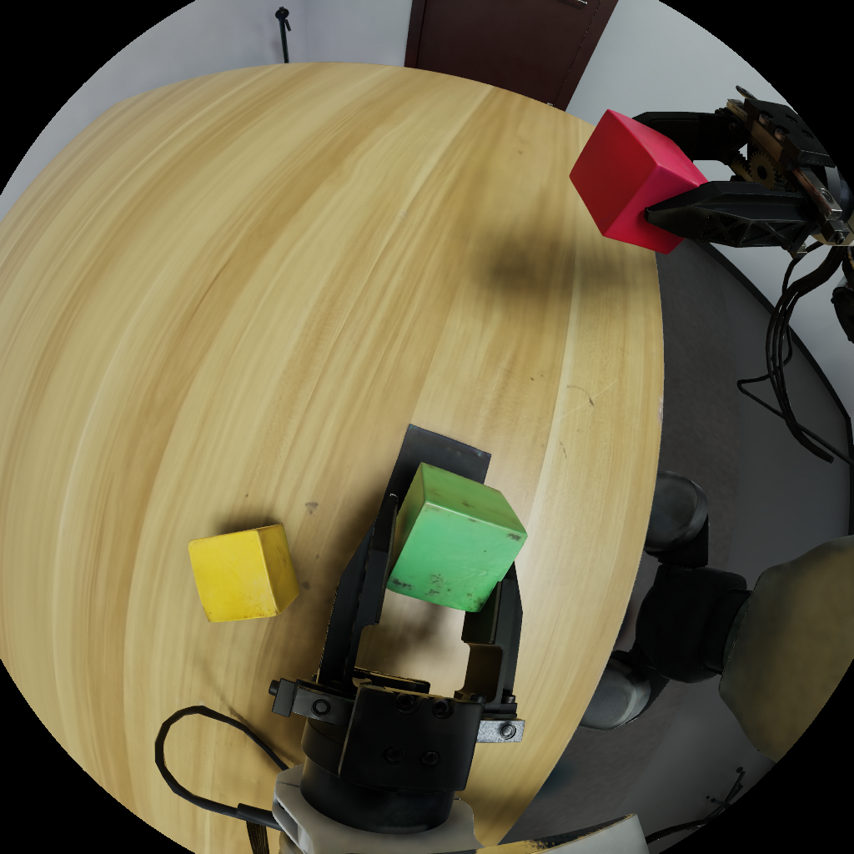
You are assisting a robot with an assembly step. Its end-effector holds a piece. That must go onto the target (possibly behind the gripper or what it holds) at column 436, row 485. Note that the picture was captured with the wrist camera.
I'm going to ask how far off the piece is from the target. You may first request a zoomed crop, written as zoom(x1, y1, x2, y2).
zoom(310, 340, 650, 680)
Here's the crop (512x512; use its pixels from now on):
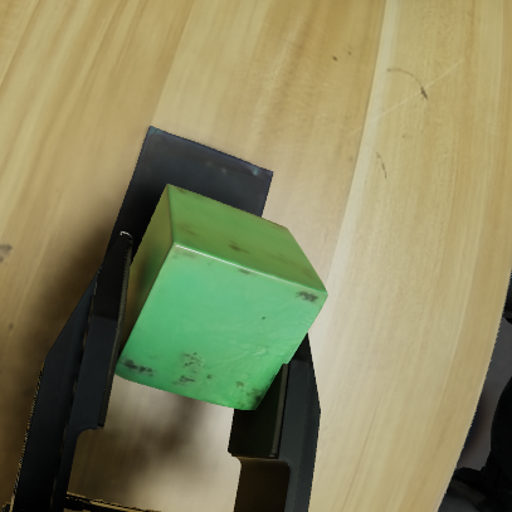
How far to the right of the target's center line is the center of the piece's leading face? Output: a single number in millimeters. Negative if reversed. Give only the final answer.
-0.4
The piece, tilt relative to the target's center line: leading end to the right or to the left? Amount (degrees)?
right, 3 degrees
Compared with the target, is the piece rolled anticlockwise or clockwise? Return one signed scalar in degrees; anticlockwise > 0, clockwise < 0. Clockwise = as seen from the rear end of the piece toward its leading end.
-3
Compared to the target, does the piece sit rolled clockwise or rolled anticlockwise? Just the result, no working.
clockwise
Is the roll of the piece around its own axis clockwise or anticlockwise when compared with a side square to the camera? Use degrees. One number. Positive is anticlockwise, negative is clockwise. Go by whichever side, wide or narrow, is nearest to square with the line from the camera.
-35
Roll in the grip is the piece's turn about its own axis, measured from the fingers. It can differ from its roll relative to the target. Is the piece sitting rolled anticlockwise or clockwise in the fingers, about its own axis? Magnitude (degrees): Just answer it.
clockwise, 3 degrees
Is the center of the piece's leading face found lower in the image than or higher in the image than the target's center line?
lower
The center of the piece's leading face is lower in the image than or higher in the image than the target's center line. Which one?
lower
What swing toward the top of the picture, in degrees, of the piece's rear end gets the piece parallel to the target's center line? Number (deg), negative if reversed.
25
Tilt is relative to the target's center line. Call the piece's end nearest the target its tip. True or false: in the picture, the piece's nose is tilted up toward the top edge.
True
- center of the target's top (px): [190, 219]
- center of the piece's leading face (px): [202, 262]
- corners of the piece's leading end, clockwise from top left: [167, 181], [288, 226], [232, 331], [117, 294]
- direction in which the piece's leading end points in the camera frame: [-0.05, -0.22, 0.97]
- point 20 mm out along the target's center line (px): [200, 215]
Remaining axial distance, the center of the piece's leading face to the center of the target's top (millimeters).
Hard to tell from nearly end-on: roughly 10 to 29 mm. A side view would settle it.
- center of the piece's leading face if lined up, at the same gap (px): [203, 214]
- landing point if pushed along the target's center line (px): [189, 260]
